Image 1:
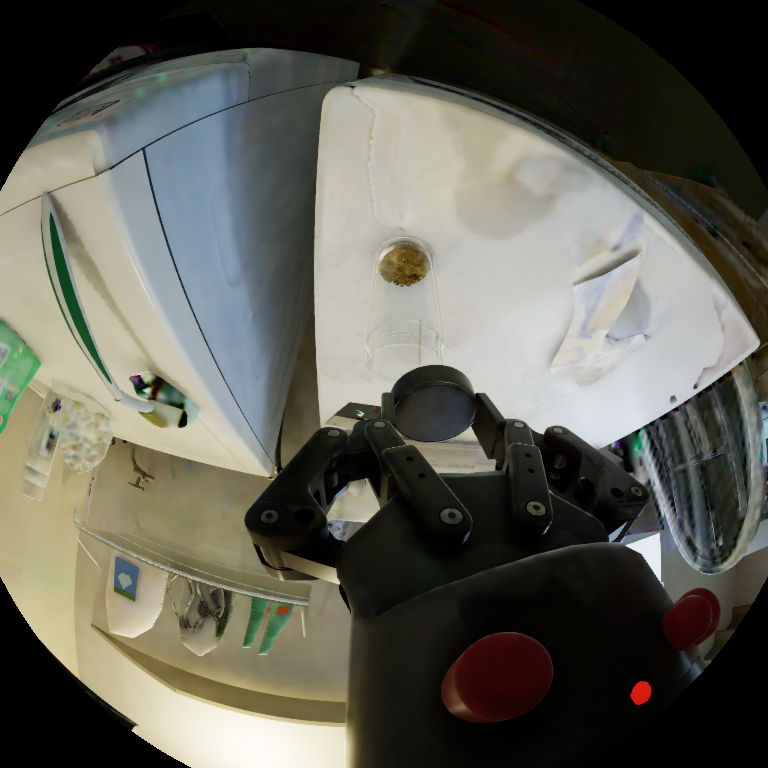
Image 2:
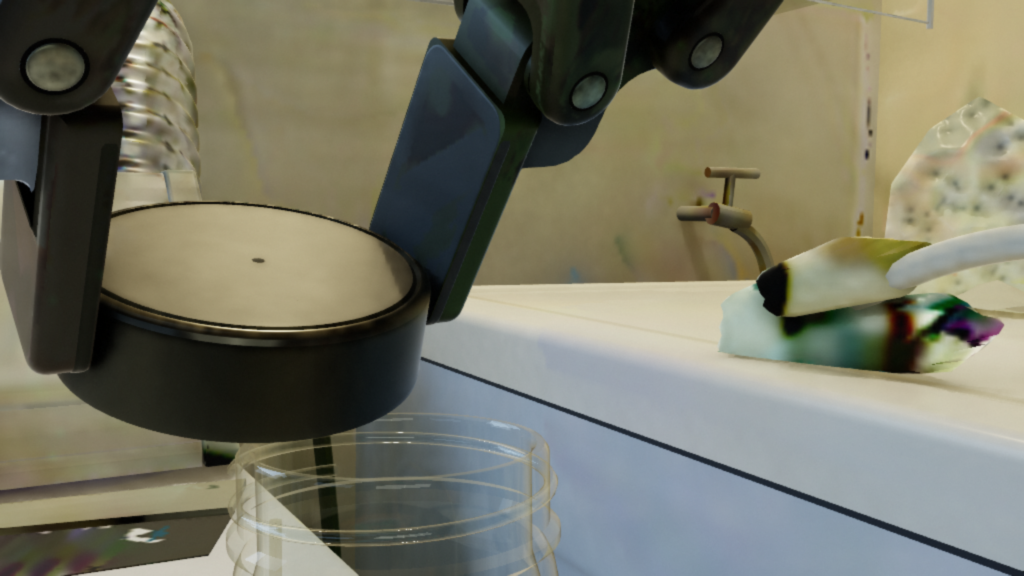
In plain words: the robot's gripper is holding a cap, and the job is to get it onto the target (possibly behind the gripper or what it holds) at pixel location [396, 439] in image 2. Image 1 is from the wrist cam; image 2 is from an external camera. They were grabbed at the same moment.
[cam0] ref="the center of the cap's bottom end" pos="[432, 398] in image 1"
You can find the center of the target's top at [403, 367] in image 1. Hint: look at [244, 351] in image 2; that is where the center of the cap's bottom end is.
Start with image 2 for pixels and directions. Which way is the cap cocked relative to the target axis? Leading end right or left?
left
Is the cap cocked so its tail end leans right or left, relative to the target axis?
right
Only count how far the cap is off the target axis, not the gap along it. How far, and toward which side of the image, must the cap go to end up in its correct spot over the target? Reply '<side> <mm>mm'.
right 21.5mm
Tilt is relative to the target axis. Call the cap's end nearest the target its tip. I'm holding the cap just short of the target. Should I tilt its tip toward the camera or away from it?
Toward the camera.
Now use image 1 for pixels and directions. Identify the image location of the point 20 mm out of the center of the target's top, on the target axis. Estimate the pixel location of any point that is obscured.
[402, 397]
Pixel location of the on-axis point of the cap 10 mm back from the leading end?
[434, 410]
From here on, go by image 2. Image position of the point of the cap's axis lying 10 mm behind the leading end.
[249, 287]
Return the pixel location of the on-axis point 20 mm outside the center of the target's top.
[397, 302]
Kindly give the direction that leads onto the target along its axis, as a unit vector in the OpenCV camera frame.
[-0.01, 1.00, 0.07]
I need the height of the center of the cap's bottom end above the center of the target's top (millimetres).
12.7
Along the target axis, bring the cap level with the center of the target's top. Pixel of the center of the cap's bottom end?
[244, 438]
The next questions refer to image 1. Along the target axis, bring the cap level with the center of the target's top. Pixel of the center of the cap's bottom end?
[431, 380]
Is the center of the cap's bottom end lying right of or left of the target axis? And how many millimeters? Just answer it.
16.4 mm right
